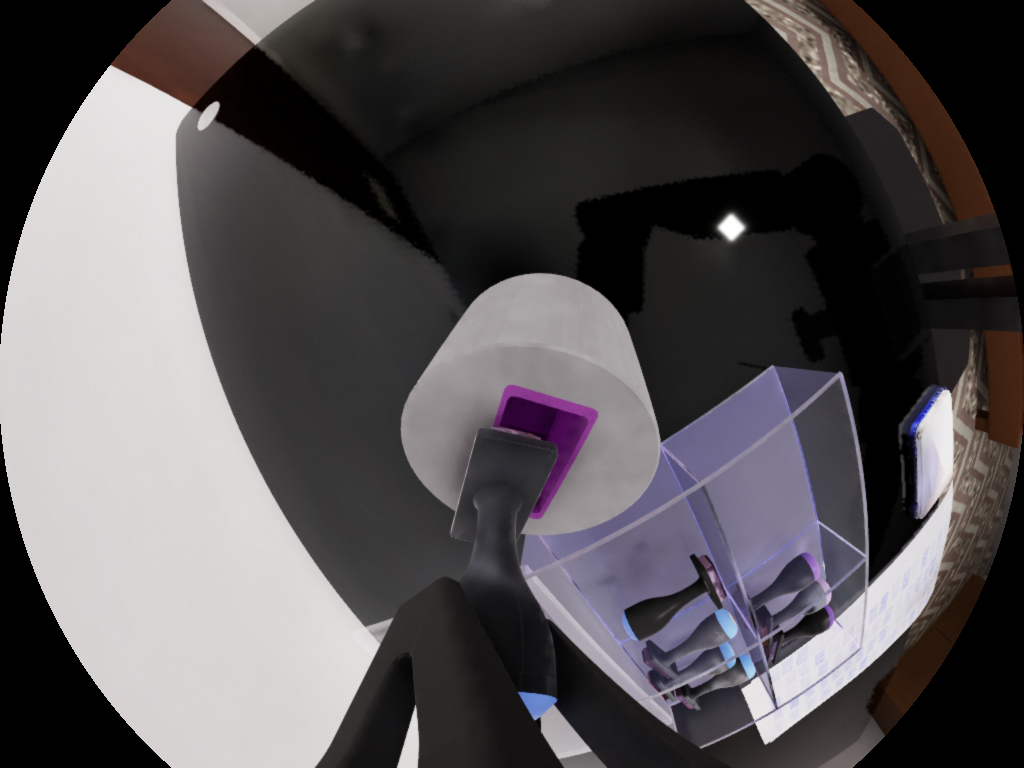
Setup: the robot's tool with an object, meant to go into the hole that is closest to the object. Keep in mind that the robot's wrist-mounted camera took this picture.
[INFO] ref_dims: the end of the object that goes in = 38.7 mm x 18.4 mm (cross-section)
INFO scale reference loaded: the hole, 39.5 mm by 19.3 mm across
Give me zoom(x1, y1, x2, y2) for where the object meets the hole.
zoom(370, 290, 720, 640)
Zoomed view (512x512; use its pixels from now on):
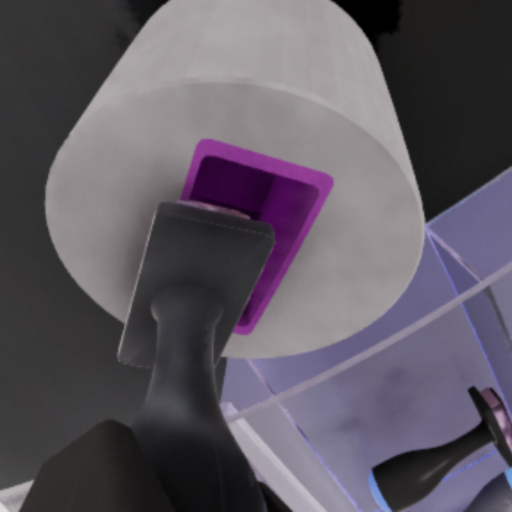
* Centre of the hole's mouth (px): (228, 254)
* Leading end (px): (189, 275)
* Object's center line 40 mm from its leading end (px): (178, 484)
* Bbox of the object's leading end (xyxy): [138, 194, 251, 337]
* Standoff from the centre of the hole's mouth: 2.5 mm
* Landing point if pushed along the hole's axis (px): (191, 265)
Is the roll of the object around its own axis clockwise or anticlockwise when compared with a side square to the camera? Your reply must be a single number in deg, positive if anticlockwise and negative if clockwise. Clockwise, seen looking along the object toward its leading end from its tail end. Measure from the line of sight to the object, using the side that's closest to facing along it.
-12
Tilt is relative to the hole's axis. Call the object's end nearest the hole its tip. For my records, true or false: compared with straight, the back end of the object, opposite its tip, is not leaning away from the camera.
True
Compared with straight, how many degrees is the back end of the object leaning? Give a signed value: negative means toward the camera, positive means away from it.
-5°
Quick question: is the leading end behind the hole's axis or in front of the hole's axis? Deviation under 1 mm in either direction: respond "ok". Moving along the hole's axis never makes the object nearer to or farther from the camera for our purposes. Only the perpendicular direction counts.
Behind
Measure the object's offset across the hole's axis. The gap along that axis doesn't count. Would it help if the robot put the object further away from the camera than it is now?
No
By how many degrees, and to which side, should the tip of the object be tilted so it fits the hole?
7° to the right
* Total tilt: 9 degrees
